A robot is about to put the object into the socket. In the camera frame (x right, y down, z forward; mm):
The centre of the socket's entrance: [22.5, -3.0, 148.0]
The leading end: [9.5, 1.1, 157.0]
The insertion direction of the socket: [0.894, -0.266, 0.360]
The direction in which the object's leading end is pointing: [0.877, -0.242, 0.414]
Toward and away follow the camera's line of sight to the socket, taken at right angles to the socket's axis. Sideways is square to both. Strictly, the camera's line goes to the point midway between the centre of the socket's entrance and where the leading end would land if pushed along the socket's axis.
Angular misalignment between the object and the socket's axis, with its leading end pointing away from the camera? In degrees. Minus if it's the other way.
+3

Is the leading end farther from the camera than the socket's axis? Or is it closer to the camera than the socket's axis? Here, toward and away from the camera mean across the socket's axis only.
farther

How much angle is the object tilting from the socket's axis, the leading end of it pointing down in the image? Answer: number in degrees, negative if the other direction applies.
+1
